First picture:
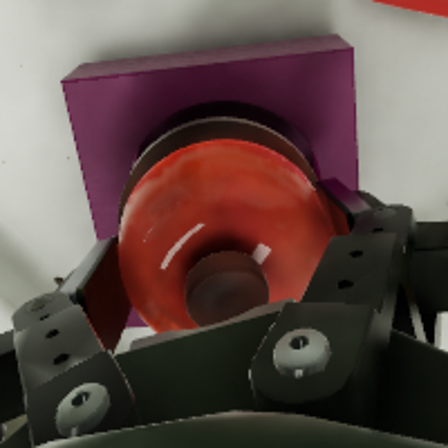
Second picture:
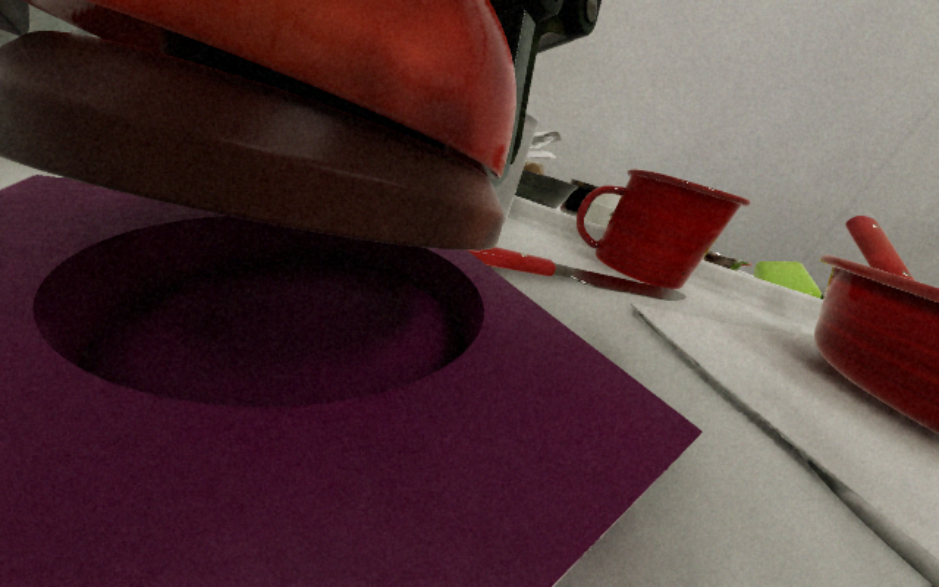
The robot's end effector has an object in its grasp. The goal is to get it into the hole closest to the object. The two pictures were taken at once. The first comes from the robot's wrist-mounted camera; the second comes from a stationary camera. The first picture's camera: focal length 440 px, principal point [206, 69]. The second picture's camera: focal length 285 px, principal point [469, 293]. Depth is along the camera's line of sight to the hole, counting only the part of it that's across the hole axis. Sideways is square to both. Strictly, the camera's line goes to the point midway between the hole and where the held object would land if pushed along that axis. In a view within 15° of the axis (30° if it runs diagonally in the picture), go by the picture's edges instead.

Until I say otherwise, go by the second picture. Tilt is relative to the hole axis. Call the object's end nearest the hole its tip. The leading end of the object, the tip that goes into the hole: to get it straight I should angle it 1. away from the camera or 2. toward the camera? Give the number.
1

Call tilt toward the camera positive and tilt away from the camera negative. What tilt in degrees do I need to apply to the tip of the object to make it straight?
-9°

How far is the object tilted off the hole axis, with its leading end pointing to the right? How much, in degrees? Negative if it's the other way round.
-3

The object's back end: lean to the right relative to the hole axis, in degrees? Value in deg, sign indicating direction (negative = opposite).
3

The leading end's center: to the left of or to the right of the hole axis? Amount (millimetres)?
1.0 mm left

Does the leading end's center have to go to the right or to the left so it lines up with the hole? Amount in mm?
1.0 mm right

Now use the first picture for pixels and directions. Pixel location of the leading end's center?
[221, 215]

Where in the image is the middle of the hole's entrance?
[224, 190]

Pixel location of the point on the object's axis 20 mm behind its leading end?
[224, 244]

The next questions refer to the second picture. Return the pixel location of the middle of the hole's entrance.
[326, 270]

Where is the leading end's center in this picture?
[325, 200]

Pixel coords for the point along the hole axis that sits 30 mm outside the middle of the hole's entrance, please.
[334, 123]

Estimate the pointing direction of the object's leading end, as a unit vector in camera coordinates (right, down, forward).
[-0.24, 0.93, 0.28]

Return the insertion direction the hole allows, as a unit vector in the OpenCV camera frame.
[-0.27, 0.86, 0.43]

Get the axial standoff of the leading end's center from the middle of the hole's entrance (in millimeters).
15.9

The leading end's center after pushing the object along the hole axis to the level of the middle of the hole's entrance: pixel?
[321, 271]

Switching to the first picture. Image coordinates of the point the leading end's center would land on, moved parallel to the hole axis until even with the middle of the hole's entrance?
[222, 191]
